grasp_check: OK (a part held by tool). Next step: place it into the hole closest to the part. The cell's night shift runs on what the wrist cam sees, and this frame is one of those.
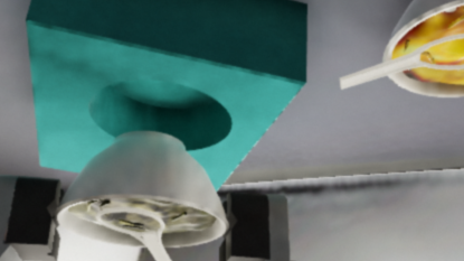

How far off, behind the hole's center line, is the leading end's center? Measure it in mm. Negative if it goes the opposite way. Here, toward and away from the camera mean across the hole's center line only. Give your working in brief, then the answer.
Leading end at [148, 147], hole at [160, 120]
Gap along the axis ≈ 14.2 mm
Pushed straight in, it lands at [155, 101]
Its miss has a component of 17.6 px toward the viewer
Scale that way ≈ 1.71 px/mm
Offset = 17.6 / 1.71 = 10.3 mm
=> -10.3
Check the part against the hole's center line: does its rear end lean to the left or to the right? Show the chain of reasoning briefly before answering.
Leading end at [148, 147]
20 mm back along its center line: [143, 219]
If it were straight, that would be at [138, 219]
The difference has a component of 4.8 px to the right
At about 4.01 px/mm, that's 4.8 / 4.01 = 1.2 mm
Its rear end leans asin(1.2 / 20) = 3° that way, so its leading end points to the left
=> right
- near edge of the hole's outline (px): [166, 81]
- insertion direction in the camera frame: [0.09, -0.91, 0.40]
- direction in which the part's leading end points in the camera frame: [0.03, -0.92, 0.40]
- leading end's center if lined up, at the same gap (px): [154, 163]
